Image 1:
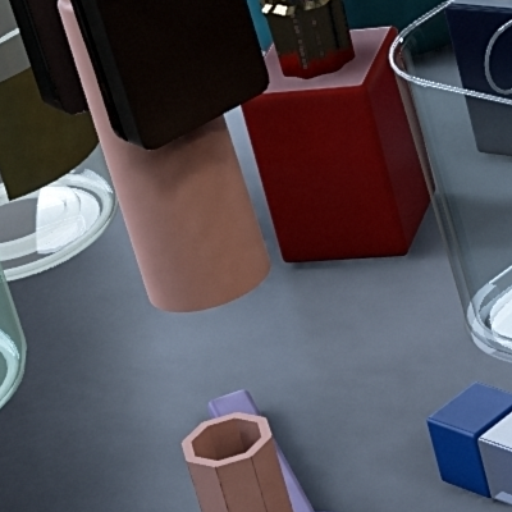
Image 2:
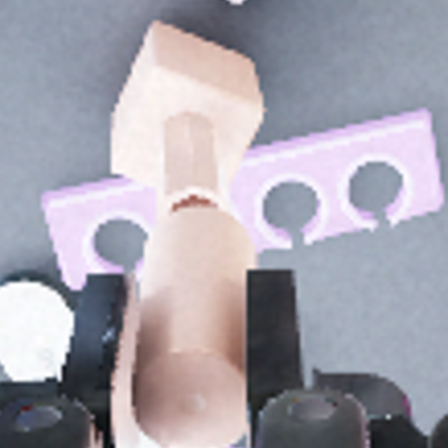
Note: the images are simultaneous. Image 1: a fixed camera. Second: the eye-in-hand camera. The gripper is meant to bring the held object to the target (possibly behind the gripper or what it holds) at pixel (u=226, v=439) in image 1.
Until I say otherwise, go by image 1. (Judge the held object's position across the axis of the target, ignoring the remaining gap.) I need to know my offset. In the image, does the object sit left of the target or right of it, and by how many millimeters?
Right of it, 4.1 mm
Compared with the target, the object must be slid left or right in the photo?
Left
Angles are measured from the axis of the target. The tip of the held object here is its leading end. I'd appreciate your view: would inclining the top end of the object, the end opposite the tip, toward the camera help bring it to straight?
Yes
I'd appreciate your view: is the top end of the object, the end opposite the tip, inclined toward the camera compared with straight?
No
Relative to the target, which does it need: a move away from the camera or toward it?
toward
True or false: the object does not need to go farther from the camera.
True
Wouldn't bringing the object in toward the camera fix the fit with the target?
Yes
